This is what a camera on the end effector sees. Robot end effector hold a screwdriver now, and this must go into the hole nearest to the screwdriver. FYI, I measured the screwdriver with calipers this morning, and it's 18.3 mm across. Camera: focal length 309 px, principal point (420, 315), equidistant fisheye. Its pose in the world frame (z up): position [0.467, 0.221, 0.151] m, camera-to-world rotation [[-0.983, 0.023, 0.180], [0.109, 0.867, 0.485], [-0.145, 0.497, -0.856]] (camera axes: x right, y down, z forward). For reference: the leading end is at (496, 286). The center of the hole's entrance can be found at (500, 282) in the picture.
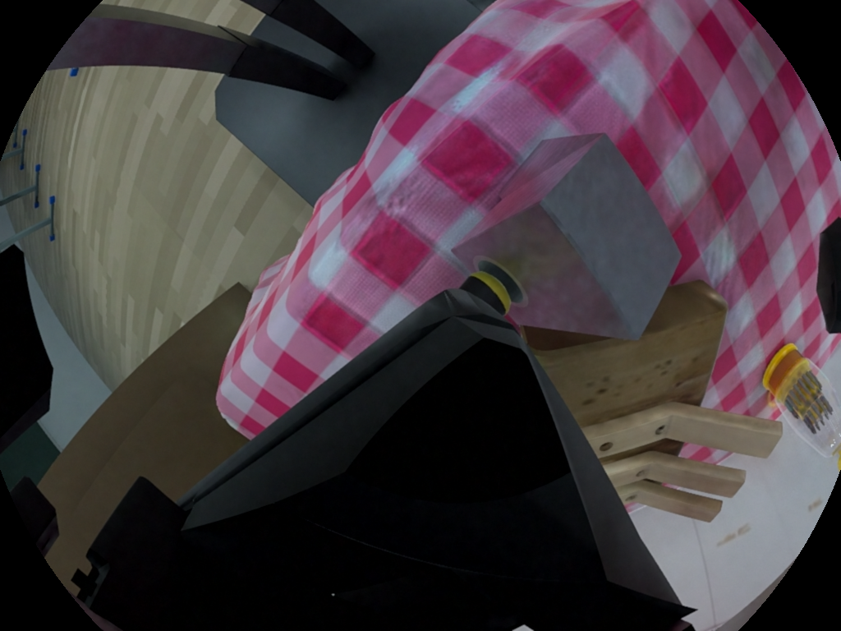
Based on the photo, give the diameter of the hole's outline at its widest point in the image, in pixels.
59
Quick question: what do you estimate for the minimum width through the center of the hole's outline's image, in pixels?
21
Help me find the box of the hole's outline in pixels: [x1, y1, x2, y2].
[478, 260, 523, 302]
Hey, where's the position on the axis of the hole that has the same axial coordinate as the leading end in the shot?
(499, 283)
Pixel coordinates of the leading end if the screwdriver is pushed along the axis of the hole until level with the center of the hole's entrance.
(497, 285)
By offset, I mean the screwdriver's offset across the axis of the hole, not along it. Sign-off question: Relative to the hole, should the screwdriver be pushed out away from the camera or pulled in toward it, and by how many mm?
In toward the camera, 4.0 mm
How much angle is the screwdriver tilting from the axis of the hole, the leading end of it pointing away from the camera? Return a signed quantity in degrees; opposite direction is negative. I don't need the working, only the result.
+0.6
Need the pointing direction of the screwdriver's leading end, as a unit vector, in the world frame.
[-0.72, -0.45, -0.54]
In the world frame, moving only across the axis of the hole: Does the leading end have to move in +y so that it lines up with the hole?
no
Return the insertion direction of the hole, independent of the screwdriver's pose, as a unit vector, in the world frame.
[-0.68, -0.49, -0.55]
